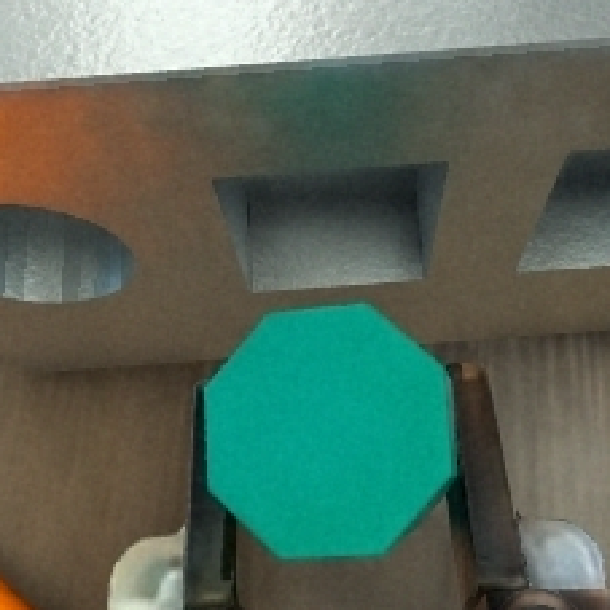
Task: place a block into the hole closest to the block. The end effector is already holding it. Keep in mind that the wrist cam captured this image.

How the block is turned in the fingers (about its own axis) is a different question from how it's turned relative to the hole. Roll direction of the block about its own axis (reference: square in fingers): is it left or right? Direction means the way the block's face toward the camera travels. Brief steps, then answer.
Across its leading end, its midline runs from (294, 336) to (395, 326)
Square in the fingers, that would run from (292, 334) to (395, 328)
So it's rolled about 12° left
So: Left
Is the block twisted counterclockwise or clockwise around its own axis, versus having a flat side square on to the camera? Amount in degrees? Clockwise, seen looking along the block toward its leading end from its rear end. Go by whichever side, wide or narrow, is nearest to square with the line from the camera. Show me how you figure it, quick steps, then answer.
Across its leading end, its midline runs from (294, 336) to (395, 326)
Square to the camera, that would run from (292, 334) to (395, 328)
So it's rolled about 11° counterclockwise
So: Counterclockwise, 11°
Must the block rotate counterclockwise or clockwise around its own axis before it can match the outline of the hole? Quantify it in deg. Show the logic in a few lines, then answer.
Across its leading end, its midline runs from (294, 336) to (395, 326)
Matched to the hole, that would run from (292, 334) to (395, 328)
So it's rolled about 12° counterclockwise
So: Clockwise, 12°
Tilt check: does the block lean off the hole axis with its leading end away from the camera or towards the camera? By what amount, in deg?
Towards, 11°
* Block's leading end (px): (344, 331)
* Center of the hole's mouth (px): (334, 236)
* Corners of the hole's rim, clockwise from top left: (210, 178), (449, 161), (426, 279), (249, 292)
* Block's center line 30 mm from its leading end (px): (354, 504)
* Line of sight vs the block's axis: 79°
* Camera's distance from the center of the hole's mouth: 13.4 cm
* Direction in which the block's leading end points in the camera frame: [-0.06, -0.99, 0.12]
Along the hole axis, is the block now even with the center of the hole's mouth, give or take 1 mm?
No
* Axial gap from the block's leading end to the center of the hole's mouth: 18.7 mm
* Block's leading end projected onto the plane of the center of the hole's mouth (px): (337, 237)
